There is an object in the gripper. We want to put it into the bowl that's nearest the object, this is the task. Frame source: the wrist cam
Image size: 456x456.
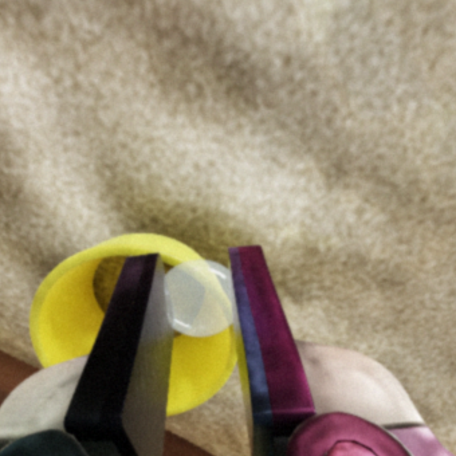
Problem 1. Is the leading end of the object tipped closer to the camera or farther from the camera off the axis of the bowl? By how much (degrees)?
1 degree closer
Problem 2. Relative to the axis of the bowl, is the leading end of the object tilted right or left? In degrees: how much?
1 degree left
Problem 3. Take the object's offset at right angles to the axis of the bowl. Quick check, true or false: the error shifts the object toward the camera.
True
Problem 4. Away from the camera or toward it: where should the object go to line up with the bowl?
Away from it
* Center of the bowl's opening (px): [134, 345]
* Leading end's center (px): [199, 292]
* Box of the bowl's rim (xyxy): [37, 256, 229, 413]
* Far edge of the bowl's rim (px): [122, 412]
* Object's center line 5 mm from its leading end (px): [199, 303]
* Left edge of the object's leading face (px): [161, 284]
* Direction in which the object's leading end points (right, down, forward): [0.02, -0.43, 0.90]
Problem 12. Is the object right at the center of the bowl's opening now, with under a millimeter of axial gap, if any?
No
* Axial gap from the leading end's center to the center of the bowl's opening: 5.2 mm
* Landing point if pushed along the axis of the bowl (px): [199, 282]
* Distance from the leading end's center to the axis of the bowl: 27.4 mm
